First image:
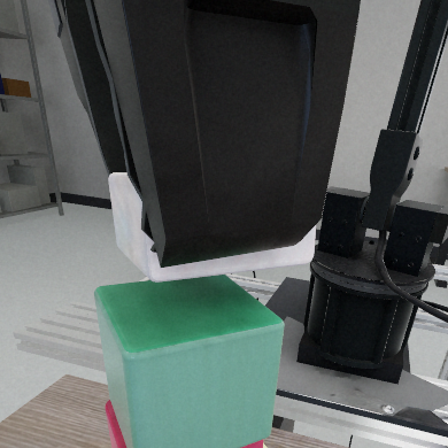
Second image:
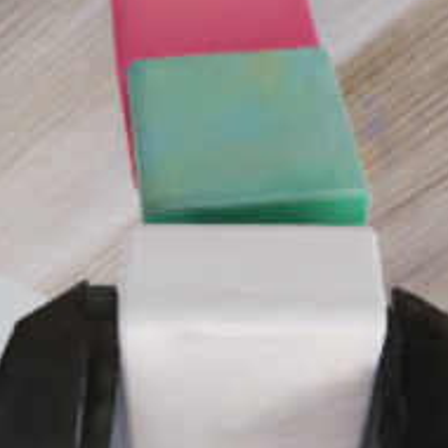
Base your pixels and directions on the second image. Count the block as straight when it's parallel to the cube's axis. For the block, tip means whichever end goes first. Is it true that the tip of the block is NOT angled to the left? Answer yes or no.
yes
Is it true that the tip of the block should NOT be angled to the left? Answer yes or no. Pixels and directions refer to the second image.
no
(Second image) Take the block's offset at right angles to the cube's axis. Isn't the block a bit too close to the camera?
Yes
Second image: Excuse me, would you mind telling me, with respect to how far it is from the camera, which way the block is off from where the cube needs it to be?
Too near the camera
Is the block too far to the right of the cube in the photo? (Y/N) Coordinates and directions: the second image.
N
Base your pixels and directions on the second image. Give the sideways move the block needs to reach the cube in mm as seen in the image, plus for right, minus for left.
+1.8 mm
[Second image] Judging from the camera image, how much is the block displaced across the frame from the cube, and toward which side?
1.8 mm toward the left
